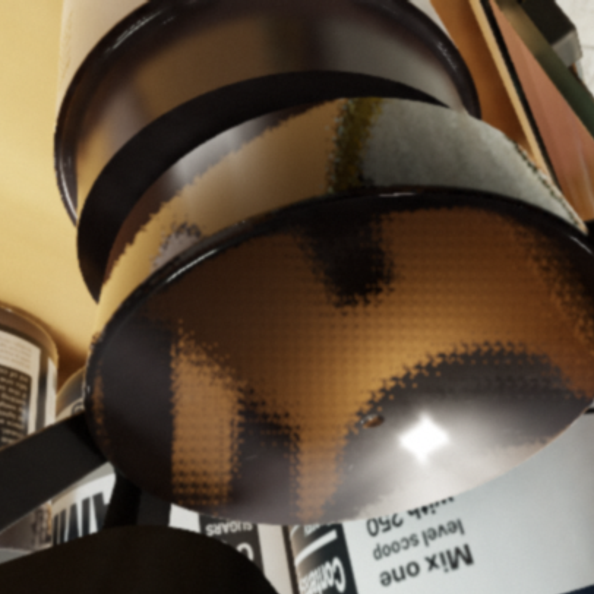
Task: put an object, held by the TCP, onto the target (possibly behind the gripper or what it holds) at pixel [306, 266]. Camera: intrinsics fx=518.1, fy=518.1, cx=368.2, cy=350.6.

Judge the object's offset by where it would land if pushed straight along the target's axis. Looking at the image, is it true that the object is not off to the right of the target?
No

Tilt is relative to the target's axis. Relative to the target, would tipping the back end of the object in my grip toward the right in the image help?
Yes

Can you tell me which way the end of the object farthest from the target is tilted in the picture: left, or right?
Left

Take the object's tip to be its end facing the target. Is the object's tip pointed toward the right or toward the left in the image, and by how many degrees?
Toward the right, 3°

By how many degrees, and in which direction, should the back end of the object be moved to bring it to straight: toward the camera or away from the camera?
10°, away from the camera

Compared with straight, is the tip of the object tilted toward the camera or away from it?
The tip is tilted 10° away from the camera.

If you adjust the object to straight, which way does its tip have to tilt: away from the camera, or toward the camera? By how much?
Toward the camera, 10 degrees

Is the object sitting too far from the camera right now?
Yes

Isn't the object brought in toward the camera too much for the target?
No

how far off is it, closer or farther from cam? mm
farther, 6.6 mm
